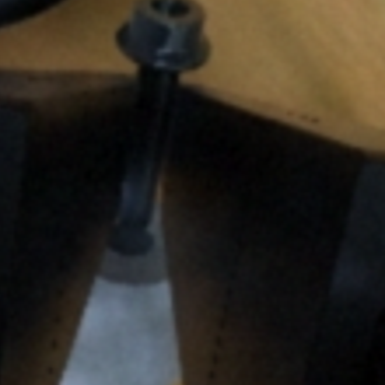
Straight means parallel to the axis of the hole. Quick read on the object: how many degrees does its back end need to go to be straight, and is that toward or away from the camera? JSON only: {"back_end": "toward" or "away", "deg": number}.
{"back_end": "away", "deg": 3}
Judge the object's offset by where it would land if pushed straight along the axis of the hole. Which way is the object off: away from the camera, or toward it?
away
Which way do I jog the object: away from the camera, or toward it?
toward
